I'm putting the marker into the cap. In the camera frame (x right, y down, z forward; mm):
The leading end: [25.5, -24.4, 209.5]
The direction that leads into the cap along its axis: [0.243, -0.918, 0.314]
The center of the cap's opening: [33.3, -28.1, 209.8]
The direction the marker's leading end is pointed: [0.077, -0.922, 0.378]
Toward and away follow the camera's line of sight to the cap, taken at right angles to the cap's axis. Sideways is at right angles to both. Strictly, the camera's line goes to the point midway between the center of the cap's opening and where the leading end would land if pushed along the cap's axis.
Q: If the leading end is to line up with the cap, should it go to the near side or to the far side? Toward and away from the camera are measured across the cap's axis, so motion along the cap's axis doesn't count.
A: near side

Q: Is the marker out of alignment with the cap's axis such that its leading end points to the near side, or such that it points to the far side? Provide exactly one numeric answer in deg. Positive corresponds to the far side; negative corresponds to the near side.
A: +3

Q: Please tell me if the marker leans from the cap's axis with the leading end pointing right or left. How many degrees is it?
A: 10° left

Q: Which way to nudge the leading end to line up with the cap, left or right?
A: right
